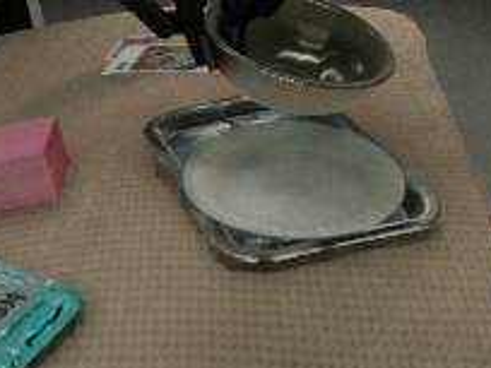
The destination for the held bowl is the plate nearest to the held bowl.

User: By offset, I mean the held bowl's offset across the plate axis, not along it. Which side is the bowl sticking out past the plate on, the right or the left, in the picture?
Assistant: left
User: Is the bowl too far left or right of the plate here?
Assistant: left
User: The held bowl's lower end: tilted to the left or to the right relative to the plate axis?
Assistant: left
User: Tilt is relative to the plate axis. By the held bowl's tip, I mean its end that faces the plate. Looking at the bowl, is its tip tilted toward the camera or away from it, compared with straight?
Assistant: away
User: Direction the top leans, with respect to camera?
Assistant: Toward the camera.
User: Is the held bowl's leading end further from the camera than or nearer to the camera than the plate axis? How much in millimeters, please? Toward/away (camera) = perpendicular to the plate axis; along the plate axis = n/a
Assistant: Can't tell exactly from this view: probably between 8 mm nearer and 8 mm further. I'd look again from closer, or from another side.
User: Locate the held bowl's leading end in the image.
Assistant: [285, 86]
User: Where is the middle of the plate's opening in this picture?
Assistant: [295, 171]
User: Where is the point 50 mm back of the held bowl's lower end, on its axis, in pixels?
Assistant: [301, 36]
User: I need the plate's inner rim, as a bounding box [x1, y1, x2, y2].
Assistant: [189, 123, 399, 233]
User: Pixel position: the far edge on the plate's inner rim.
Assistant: [295, 123]
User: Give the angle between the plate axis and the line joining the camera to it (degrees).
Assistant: 56°
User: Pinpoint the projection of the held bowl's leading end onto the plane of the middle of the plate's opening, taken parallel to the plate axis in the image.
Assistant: [285, 168]
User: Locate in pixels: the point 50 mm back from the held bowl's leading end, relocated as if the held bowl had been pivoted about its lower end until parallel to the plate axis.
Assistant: [284, 29]
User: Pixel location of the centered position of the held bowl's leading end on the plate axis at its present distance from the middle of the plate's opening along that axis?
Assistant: [296, 88]
